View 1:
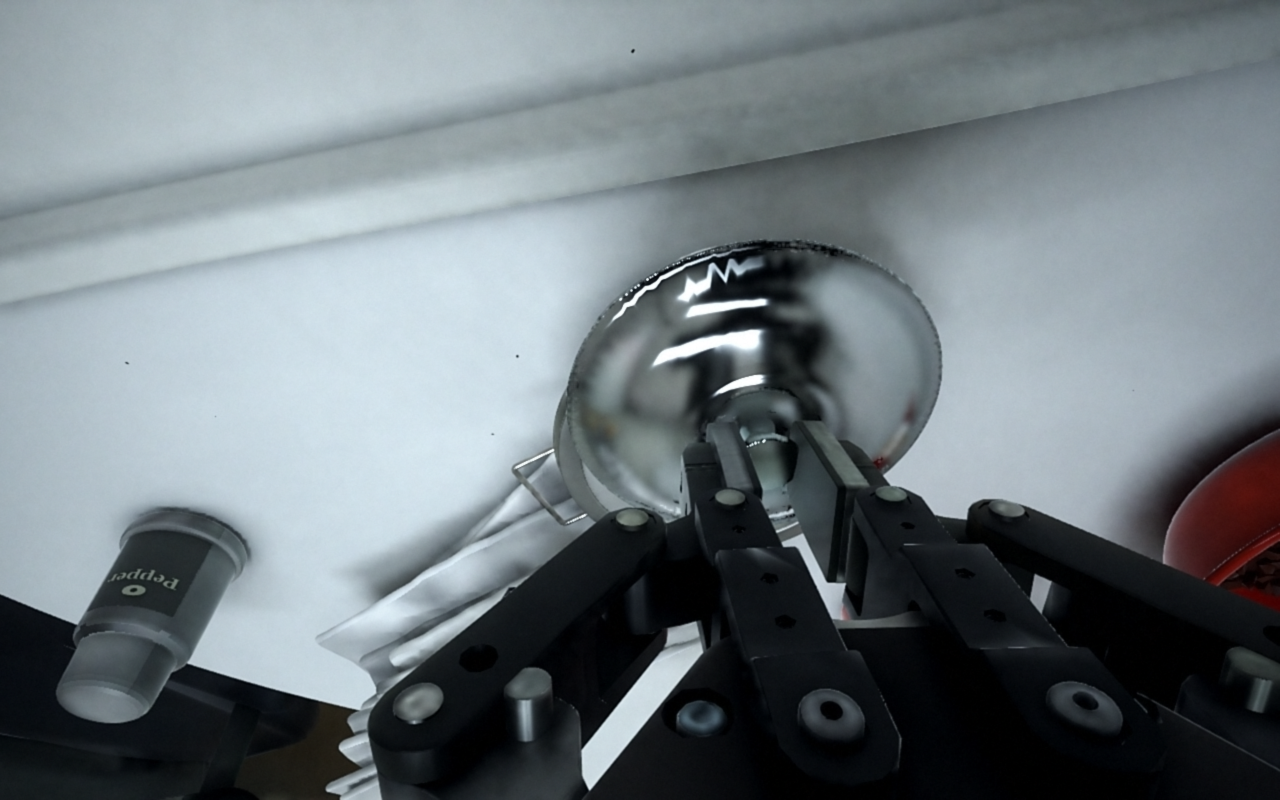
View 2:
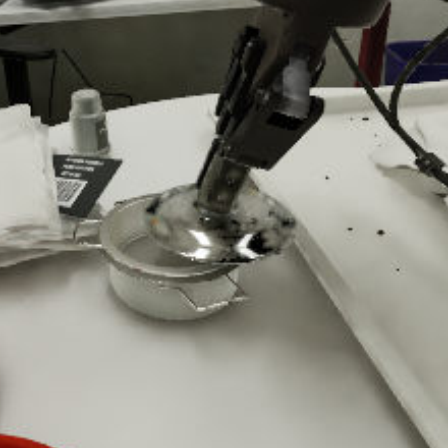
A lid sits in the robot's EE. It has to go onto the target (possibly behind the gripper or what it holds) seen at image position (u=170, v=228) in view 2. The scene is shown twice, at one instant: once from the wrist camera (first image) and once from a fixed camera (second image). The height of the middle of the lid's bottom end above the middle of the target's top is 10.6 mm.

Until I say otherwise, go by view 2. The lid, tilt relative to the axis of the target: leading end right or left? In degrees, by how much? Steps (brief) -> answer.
Leading end at (215, 219)
10 mm back along its center line: (216, 206)
If it were straight, that would be at (215, 206)
The difference has a component of 0.2 px right
At about 1.63 px/mm, that's 0.2 / 1.63 = 0.1 mm
Its rear end leans asin(0.1 / 10) = 1° that way, so its leading end points left
=> left, 1°
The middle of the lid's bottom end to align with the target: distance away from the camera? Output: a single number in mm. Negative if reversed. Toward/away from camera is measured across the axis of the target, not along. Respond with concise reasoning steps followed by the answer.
View 2: leading end at (215, 219), target at (170, 228)
View 1: leading end at (752, 407), target at (723, 456)
Let g be the gap along the axis, d the offset away from view 2's camera, and s the offset to the right in view 2
s ≈ 28.8 mm
In view 2 it looks 6.5 mm out along the axis: 0.83 g + 0.56 d - 0.03 s = 6.5
In view 1 it looks 9.7 mm across the axis (right is positive): -0.97 d + 0.24 s = 9.7
Solving: g = 10.8 mm, d = -2.9 mm
=> 2.9
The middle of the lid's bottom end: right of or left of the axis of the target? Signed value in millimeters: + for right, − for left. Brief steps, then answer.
Leading end at (215, 219), target at (170, 228)
Gap along the axis ≈ 10.6 mm
Pushed straight on, it lands at (215, 232)
Its miss has a component of 44.4 px right
Scale that way ≈ 1.55 px/mm
Offset = 44.4 / 1.55 = 28.6 mm
=> 28.6
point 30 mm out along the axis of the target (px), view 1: (738, 536)
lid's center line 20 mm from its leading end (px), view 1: (765, 461)
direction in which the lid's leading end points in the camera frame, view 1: [-0.04, -0.64, 0.77]
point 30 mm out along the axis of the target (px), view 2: (170, 190)
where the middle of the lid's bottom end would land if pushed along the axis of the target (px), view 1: (745, 381)
